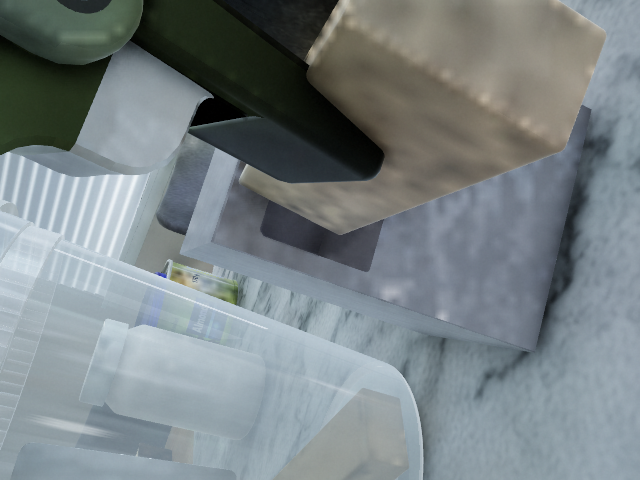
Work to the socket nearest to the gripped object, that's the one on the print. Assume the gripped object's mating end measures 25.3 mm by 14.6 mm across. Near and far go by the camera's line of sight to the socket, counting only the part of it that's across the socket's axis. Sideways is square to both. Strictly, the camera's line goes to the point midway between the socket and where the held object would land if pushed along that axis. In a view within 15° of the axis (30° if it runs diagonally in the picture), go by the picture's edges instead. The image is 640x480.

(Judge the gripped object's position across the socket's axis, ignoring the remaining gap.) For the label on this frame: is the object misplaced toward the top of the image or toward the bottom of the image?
Top

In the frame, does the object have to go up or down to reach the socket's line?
It has to go down in the frame.

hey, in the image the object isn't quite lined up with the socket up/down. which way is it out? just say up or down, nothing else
up

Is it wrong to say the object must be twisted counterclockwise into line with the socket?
No

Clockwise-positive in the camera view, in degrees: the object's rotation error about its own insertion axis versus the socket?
8°

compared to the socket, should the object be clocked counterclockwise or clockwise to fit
counterclockwise

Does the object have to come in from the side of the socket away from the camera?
No

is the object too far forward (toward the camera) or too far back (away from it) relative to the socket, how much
too far forward, 3 mm

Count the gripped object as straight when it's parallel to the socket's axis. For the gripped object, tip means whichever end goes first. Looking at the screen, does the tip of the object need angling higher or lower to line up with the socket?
Higher

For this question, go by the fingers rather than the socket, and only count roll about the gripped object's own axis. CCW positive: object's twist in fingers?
-7°

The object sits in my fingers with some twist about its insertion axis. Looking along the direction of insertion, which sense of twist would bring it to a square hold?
Counterclockwise

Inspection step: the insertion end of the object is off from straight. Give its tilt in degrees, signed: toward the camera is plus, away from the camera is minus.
-4°
